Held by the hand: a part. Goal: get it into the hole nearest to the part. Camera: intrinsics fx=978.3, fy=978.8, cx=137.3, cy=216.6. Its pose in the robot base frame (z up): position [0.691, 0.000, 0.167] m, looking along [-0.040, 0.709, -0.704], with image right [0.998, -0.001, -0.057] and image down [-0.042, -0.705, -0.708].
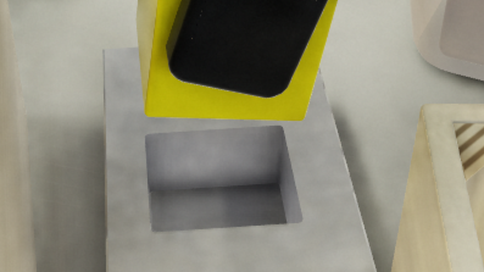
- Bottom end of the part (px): (216, 69)
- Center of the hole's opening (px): (219, 175)
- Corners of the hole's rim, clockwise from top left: (144, 134), (282, 124), (303, 222), (150, 232)
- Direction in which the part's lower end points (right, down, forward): [-0.09, 0.68, 0.73]
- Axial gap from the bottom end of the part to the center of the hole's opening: 30 mm
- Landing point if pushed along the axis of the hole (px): (216, 182)

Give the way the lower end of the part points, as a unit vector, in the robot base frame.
[-0.14, 0.04, -0.99]

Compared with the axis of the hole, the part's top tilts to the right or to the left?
Right

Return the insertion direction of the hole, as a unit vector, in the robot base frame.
[0.00, 0.00, -1.00]

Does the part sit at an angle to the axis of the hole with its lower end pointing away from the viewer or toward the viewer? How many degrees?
Away, 2 degrees

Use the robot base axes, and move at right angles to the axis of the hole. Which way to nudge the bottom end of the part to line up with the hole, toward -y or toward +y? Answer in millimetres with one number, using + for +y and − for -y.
2

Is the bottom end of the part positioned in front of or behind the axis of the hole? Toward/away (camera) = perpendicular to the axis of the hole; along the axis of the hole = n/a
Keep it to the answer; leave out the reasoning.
In front
